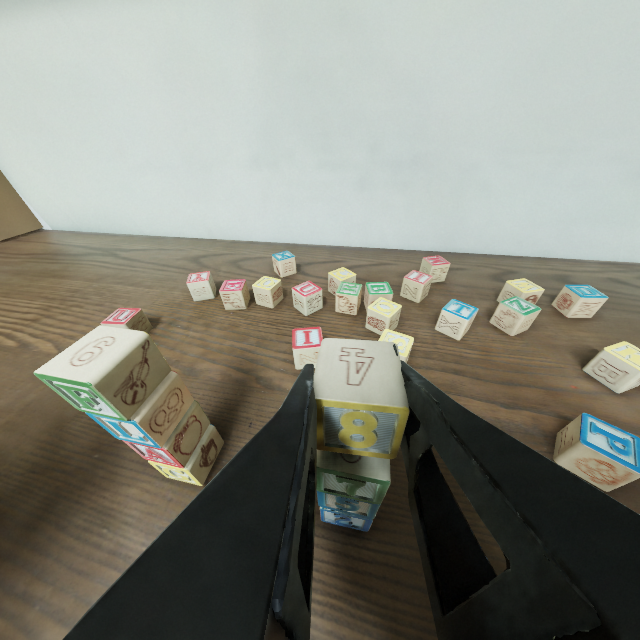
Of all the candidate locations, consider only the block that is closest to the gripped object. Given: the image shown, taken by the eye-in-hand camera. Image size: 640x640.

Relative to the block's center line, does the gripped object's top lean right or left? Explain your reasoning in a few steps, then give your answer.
Bottom at [354, 418]
30 mm back along its center line: [358, 366]
If it were straight, that would be at [360, 372]
The difference has a component of 2.9 px left
At about 3.01 px/mm, that's 2.9 / 3.01 = 1.0 mm
Its top leans asin(1.0 / 30) = 2° that way, so its bottom points right
Final answer: Left
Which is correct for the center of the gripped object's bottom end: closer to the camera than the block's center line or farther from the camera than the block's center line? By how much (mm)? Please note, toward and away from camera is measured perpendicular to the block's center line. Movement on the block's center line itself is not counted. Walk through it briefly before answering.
Bottom at [354, 418], block at [354, 435]
Gap along the axis ≈ 9.3 mm
Pushed straight on, it lands at [353, 429]
Its miss has a component of 5.2 px farther from the camera
Scale that way ≈ 2.25 px/mm
Offset = 5.2 / 2.25 = 2.3 mm
Final answer: 2.3 mm farther
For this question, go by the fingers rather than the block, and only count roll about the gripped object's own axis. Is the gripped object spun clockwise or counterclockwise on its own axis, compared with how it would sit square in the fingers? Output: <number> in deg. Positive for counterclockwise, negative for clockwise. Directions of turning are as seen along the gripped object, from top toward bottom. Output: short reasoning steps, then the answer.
Across its bottom, its midline runs from [319, 414] to [391, 422]
Square in the fingers, that would run from [319, 419] to [390, 417]
So it's rolled about 8° clockwise
Final answer: -8
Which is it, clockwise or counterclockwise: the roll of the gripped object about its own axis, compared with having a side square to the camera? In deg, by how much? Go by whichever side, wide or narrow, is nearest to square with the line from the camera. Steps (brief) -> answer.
Across its bottom, its midline runs from [319, 414] to [391, 422]
Square to the camera, that would run from [319, 413] to [391, 423]
So it's rolled about 2° counterclockwise
Final answer: 2° counterclockwise
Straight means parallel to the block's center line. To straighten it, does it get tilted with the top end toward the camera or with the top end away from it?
Top toward
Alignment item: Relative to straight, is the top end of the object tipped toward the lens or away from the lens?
The top end is tipped 5° away from the lens.
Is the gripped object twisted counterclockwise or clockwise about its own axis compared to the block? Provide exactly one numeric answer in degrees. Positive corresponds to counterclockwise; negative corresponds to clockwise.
3
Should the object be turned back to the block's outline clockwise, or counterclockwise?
clockwise
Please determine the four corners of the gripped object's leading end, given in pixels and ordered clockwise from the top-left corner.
[324, 386], [388, 392], [395, 460], [313, 450]
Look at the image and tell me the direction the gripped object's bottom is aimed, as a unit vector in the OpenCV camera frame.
[0.04, 0.83, 0.56]
